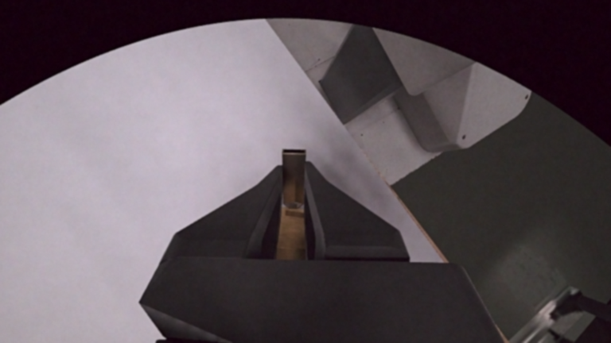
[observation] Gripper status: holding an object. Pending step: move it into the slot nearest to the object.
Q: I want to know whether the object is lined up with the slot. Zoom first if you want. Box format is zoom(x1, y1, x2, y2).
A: zoom(220, 130, 340, 250)
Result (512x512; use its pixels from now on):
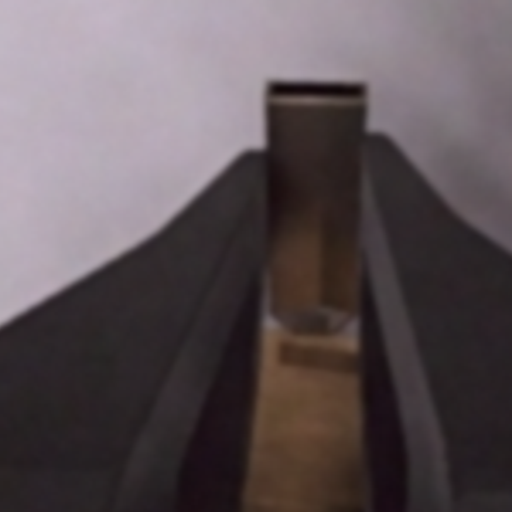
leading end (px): [313, 325]
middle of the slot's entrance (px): [326, 359]
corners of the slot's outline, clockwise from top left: [279, 341], [373, 354], [375, 377], [277, 364]
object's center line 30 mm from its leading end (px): [315, 143]
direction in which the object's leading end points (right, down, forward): [-0.04, 0.81, 0.59]
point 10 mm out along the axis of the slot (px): [338, 295]
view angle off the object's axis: 46 deg
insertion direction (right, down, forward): [-0.17, 0.92, 0.36]
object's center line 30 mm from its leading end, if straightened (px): [350, 118]
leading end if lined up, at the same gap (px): [332, 326]
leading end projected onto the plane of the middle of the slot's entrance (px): [307, 358]
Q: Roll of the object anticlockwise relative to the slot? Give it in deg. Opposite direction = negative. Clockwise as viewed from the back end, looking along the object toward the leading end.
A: 0
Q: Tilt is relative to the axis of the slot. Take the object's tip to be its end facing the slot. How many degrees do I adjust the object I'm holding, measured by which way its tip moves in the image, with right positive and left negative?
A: -7°
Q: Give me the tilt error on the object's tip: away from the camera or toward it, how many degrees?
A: Away from the camera, 15°
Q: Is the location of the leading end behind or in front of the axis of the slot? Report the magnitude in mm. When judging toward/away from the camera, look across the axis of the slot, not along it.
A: in front, 1 mm
